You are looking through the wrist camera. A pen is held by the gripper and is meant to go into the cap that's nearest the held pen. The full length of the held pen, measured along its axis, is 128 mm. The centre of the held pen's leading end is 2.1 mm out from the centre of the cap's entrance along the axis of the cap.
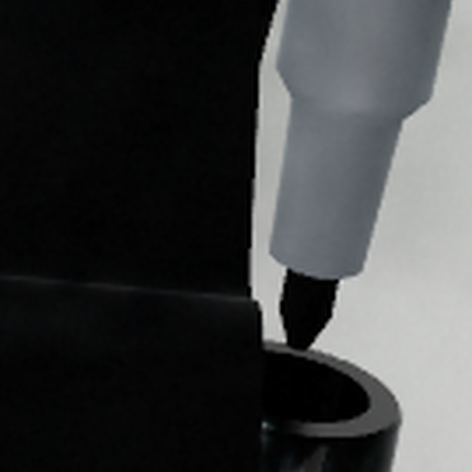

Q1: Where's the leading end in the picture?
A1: (297, 347)
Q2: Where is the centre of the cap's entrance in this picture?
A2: (288, 385)
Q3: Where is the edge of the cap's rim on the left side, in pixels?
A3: (206, 366)
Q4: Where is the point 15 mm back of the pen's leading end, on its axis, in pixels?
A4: (340, 141)
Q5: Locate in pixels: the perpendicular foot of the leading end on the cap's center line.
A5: (294, 355)
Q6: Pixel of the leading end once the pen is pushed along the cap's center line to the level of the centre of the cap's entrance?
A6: (291, 376)
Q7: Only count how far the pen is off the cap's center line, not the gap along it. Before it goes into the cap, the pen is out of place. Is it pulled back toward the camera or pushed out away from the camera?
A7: Pushed out
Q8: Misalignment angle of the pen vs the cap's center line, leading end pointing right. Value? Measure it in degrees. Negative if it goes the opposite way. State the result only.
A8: 0
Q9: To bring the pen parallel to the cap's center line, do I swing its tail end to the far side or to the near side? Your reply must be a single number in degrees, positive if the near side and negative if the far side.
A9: -6
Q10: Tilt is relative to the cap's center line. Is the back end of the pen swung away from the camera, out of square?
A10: No
